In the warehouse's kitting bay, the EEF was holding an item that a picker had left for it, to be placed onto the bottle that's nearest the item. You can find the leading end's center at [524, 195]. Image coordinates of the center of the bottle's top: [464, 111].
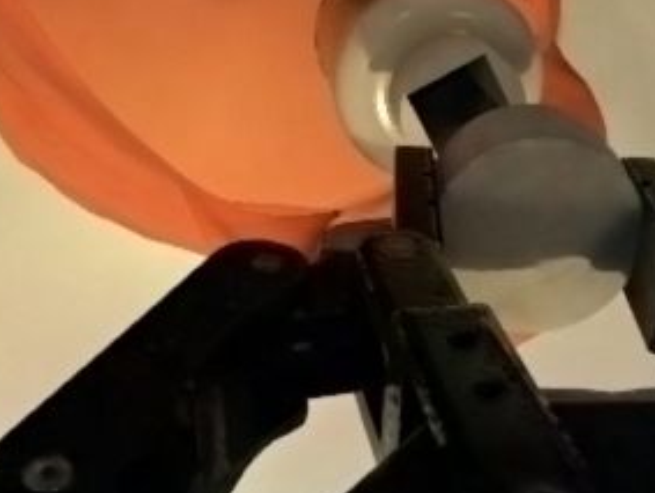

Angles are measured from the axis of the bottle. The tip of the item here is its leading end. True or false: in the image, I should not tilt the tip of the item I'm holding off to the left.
False
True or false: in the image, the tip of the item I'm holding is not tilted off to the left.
True
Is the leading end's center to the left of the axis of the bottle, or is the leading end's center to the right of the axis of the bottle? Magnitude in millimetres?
1 mm right
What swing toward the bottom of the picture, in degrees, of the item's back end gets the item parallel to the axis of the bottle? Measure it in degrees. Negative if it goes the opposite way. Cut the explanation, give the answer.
-3.1
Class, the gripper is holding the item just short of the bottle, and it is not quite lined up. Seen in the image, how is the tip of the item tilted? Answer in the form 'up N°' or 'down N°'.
up 3.1°
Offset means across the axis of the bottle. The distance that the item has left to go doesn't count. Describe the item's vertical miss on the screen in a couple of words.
Too far down
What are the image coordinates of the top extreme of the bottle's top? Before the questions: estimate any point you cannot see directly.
[466, 47]
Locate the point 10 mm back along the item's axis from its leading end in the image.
[531, 219]
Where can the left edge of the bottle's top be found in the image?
[399, 114]
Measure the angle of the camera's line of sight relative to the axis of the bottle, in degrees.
22.4
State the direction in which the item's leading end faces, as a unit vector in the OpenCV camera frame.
[0.02, -0.38, 0.93]
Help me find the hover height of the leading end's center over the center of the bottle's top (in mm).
43
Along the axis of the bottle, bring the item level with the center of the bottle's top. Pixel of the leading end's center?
[469, 127]
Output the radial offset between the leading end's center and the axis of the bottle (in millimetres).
4
